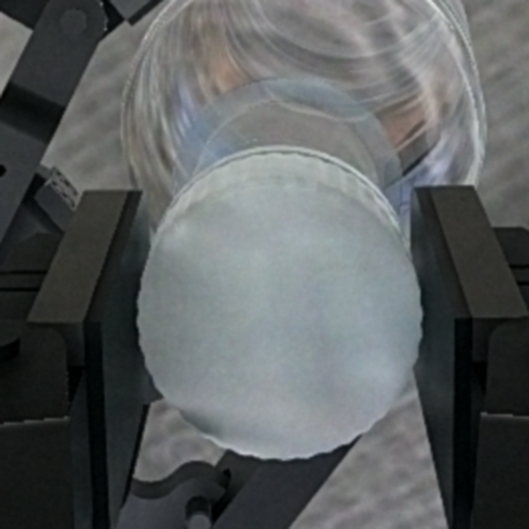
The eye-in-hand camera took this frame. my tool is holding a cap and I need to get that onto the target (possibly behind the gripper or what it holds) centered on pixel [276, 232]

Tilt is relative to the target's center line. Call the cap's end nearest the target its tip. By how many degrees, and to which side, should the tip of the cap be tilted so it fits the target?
2° to the right

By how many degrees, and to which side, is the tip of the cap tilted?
2° to the left

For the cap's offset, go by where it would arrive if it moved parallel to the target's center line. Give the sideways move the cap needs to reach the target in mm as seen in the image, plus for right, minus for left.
-2 mm

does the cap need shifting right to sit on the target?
no

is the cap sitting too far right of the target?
yes

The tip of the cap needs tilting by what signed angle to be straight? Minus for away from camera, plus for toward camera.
+9°

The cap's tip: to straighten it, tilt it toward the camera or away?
Toward, by 9°.
